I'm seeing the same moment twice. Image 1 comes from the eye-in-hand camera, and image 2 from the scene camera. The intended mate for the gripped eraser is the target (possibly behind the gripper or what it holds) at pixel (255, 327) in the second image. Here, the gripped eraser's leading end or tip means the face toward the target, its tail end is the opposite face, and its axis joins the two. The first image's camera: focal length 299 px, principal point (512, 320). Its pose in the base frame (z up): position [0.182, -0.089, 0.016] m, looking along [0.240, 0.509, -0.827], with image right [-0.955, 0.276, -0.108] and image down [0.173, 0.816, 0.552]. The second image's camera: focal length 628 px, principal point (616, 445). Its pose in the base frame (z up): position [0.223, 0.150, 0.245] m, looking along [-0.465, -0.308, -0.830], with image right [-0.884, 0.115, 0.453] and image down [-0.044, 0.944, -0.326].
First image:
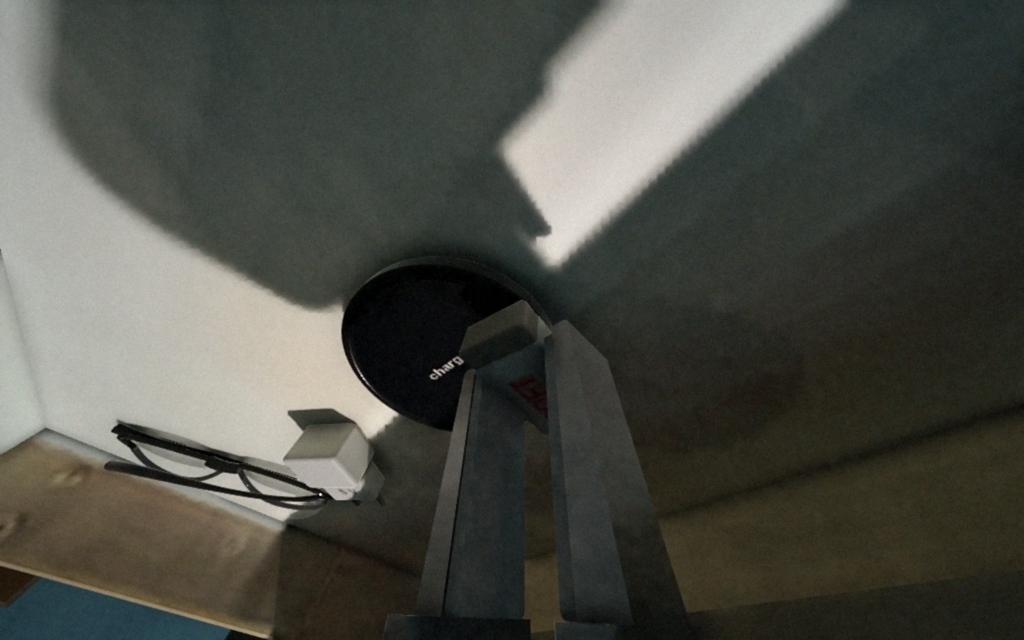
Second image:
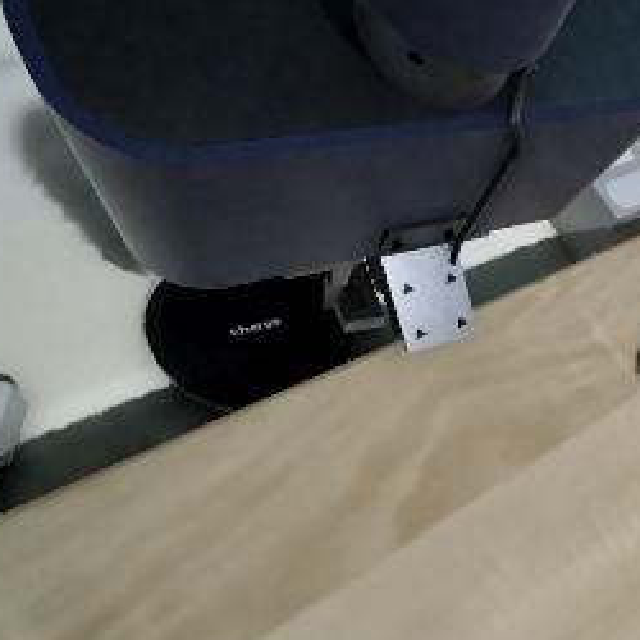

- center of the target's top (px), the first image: (448, 366)
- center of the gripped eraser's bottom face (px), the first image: (534, 359)
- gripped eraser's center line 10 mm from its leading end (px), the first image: (533, 385)
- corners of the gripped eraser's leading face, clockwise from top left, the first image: (465, 328), (522, 295), (597, 387), (544, 406)
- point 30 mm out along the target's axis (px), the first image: (422, 430)
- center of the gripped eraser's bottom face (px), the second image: (348, 294)
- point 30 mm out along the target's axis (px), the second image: (254, 294)
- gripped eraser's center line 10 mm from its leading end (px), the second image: (350, 284)
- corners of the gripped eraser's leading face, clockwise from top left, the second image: (314, 261), (354, 256), (382, 326), (343, 334)
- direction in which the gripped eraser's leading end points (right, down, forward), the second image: [-0.45, 0.28, 0.85]
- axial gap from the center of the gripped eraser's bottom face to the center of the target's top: 19.7 mm
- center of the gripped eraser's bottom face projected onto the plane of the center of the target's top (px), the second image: (345, 313)
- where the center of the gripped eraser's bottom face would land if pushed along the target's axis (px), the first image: (537, 321)
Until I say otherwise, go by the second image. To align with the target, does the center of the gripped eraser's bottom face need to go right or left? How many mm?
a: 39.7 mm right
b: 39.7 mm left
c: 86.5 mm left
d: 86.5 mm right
b
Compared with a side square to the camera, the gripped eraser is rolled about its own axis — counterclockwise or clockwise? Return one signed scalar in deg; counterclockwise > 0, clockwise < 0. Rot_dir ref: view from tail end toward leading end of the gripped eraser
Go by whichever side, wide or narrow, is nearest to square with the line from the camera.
28
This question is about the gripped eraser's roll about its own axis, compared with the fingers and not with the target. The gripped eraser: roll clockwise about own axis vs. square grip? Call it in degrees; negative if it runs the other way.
3
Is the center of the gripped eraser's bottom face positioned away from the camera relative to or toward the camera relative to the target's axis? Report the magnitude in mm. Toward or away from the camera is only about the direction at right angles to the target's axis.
away, 14.7 mm
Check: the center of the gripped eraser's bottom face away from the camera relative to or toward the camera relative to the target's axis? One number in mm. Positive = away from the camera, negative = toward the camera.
14.7
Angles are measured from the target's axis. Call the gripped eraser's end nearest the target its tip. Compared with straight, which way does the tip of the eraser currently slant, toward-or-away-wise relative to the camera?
Away from the camera
